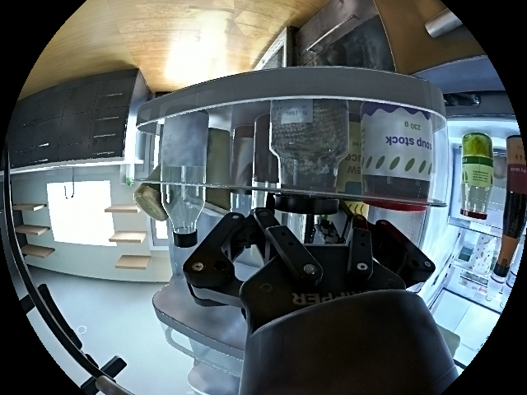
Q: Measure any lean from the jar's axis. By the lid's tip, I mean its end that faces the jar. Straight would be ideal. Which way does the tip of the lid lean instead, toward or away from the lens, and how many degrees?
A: Away from the lens, 5°
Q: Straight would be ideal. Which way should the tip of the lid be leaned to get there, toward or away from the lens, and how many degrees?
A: Toward the lens, 5°
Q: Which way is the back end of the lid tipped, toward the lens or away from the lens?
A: Toward the lens
